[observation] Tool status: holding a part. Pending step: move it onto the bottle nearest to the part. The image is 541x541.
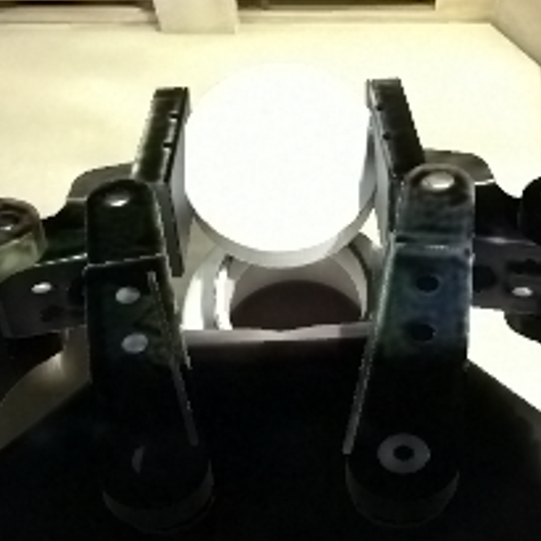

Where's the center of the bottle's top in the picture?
(294, 293)
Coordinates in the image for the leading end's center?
(281, 173)
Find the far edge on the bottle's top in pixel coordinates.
(288, 217)
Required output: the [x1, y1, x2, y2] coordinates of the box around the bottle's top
[214, 217, 374, 372]
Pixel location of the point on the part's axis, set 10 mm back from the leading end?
(279, 154)
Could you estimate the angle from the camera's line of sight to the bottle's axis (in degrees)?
14°
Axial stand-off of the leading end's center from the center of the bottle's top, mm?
Hard to tell when looking along the axis: roughly 9 to 28 mm. A look from the side would help.
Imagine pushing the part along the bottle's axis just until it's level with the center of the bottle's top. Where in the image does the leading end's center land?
(284, 204)
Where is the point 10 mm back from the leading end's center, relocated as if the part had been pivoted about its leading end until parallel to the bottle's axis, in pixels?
(279, 153)
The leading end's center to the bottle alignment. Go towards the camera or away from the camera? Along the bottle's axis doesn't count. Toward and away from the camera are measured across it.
Towards
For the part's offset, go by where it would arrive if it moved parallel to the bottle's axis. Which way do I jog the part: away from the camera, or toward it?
toward
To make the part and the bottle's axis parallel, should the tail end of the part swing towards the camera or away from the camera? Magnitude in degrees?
Away, 1°
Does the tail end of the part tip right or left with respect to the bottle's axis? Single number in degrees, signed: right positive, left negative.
0
